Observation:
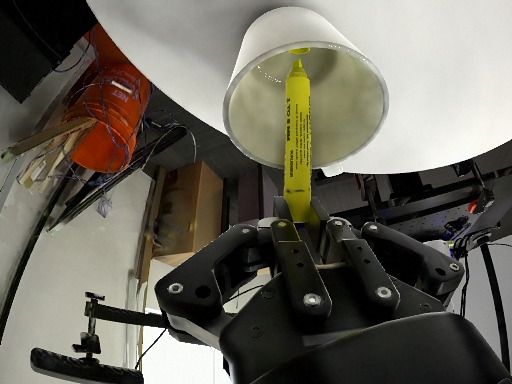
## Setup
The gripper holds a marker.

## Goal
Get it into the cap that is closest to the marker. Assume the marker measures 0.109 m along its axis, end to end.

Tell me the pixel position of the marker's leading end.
(297, 59)
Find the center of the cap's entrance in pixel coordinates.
(297, 49)
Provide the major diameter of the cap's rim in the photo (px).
21 px
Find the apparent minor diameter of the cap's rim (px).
9 px
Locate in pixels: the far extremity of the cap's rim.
(297, 53)
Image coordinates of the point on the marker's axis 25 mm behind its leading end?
(298, 93)
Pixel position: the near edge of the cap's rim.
(297, 45)
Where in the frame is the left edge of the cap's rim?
(286, 49)
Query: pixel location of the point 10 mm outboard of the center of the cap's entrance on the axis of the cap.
(298, 62)
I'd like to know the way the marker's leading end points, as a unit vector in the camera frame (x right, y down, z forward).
[0.01, -1.00, -0.08]
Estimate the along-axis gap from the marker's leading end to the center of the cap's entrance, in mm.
6.7 mm
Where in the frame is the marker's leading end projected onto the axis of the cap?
(298, 58)
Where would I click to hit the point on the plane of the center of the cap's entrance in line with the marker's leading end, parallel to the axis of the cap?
(297, 51)
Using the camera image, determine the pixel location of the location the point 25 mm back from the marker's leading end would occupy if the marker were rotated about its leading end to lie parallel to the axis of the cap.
(298, 93)
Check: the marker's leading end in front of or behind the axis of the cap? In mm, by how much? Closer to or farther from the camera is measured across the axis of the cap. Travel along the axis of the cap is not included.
Behind, 2.2 mm
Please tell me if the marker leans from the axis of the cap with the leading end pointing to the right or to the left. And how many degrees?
0°
